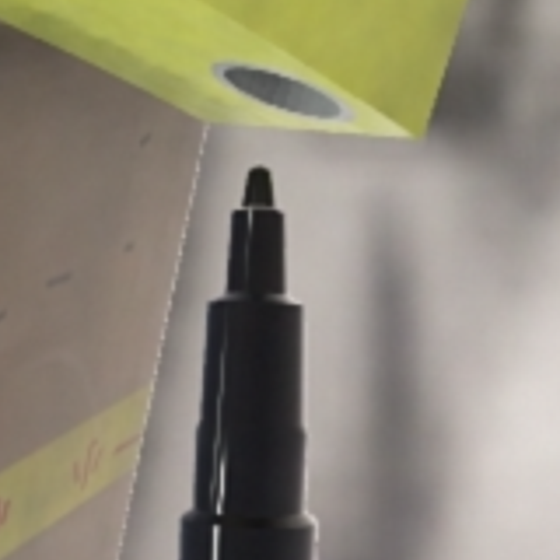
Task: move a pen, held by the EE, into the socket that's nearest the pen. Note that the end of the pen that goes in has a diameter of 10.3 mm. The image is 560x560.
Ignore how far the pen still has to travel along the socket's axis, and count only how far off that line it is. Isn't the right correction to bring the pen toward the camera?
Yes
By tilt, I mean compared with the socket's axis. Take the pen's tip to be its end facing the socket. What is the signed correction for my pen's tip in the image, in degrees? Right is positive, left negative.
17°
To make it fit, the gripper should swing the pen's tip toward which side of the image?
Right
